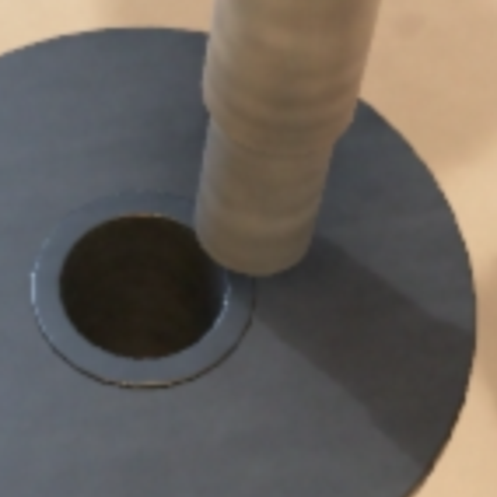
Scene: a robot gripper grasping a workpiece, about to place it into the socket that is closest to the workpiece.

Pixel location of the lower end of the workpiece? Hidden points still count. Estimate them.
(252, 231)

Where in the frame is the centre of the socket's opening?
(142, 285)

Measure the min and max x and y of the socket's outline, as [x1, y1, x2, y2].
[60, 215, 225, 358]

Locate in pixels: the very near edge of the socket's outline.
(138, 358)

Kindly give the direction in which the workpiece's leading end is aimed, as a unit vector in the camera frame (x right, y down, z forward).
[-0.03, 0.65, 0.76]

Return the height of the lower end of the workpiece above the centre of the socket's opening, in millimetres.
1.5

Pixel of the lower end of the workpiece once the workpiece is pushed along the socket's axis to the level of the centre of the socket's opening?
(251, 240)

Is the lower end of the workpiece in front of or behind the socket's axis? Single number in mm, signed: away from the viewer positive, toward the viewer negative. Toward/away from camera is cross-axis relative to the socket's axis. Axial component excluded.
4.9

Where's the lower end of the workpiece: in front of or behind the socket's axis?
behind

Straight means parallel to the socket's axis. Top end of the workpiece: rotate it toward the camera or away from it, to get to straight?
Toward

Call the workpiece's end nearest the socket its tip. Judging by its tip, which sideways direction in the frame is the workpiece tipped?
Left

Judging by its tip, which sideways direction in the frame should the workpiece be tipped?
Right
